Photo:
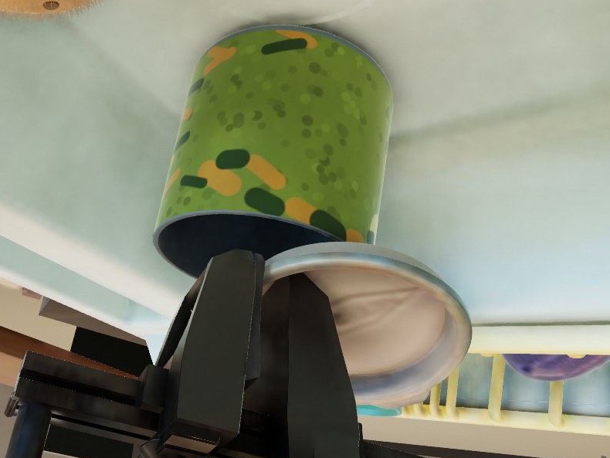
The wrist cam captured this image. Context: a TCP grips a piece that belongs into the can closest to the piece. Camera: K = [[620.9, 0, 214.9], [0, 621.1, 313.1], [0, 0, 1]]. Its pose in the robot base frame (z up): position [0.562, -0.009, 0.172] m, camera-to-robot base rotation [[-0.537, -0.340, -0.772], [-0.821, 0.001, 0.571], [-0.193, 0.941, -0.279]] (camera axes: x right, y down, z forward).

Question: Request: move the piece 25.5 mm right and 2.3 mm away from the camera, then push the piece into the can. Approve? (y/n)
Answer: No. That move goes the wrong way. Tilt the piece's back end 3° left and 20° away from the camera, pivoting on its leading end. Move the piece 25.5 mm left and 2.3 mm away from the camera. Then guide it straight in.

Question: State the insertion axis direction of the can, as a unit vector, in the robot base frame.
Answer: [0.00, 0.00, -1.00]

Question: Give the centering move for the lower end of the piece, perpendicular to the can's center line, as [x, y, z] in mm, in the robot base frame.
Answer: [10.3, 23.5, 0.0]

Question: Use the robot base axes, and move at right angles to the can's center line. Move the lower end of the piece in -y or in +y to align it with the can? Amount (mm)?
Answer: +y, 23.5 mm

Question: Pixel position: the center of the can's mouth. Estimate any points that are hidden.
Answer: (259,263)

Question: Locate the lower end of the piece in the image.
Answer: (342,316)

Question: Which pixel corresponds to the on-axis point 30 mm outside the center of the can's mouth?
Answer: (240,362)

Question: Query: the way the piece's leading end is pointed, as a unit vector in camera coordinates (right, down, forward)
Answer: [0.15, -0.79, 0.60]

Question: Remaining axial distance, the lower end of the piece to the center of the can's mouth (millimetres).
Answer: 12.6 mm

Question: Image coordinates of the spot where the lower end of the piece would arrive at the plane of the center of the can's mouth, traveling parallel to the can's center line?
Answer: (348,274)
